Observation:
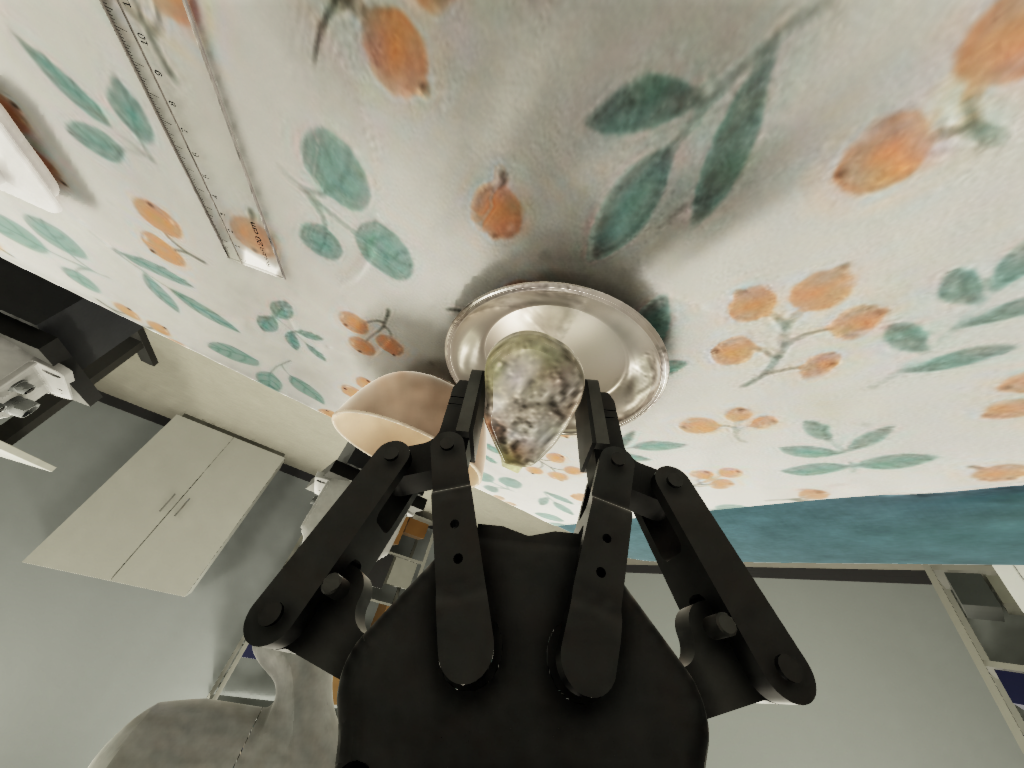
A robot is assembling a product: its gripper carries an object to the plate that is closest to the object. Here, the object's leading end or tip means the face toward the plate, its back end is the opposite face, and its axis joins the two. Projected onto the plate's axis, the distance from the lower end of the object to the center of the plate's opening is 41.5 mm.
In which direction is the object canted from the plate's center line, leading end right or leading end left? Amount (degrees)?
7 deg left
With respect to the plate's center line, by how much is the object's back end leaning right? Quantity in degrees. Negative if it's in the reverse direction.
7
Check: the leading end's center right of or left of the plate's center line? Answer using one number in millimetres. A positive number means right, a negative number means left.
-7.5
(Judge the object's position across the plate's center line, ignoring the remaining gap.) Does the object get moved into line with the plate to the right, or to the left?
right
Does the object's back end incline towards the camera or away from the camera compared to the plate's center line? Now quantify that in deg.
14 deg towards
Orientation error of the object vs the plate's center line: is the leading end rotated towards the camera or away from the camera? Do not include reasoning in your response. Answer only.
Away
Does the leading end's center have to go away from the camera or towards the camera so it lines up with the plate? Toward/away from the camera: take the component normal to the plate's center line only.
Away
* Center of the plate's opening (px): [548, 379]
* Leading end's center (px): [530, 402]
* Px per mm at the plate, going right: 1.5
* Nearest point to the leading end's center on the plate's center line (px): [538, 433]
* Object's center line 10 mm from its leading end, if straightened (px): [527, 418]
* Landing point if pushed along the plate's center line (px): [542, 345]
